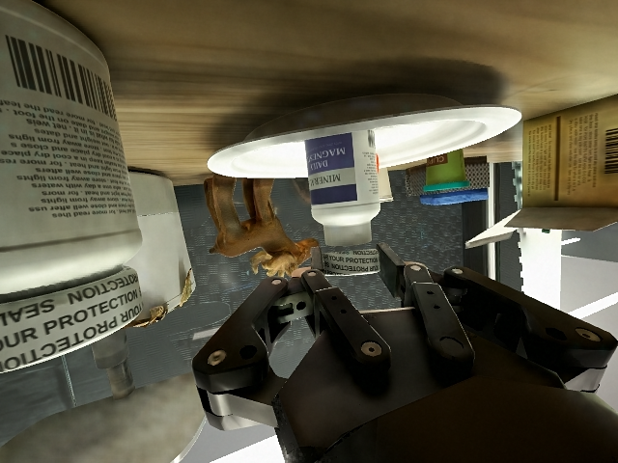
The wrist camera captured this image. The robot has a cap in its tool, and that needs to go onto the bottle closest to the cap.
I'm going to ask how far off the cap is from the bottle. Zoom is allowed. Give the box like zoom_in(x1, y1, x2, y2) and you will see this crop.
zoom_in(300, 190, 400, 290)
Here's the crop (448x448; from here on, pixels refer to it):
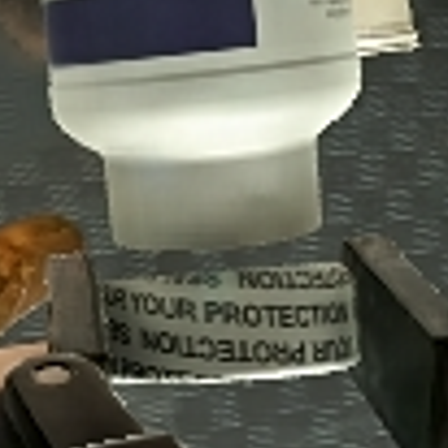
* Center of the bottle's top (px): (215, 230)
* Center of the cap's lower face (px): (219, 272)
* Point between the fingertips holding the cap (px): (214, 301)
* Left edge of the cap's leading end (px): (95, 282)
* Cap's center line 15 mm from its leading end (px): (228, 369)
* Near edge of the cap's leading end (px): (219, 271)
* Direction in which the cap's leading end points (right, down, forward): [-0.08, -0.99, 0.11]
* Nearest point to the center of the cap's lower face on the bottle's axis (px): (219, 272)
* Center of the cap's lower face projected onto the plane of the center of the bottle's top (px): (215, 231)
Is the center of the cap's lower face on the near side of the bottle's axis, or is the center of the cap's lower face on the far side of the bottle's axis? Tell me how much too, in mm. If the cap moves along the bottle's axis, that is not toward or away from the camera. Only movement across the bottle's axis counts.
Can't tell exactly from this view: somewhere between 4 mm to the near side and 12 mm to the far side. A closer look or another angle would help.
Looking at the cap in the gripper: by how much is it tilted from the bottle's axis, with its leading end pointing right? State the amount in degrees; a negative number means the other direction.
0
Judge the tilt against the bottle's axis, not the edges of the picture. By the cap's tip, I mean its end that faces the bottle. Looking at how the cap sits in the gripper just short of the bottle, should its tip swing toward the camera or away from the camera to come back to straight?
Its tip should swing 13° toward the camera.
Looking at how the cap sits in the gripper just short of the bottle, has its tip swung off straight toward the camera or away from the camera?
Its tip has swung 13° away from the camera.
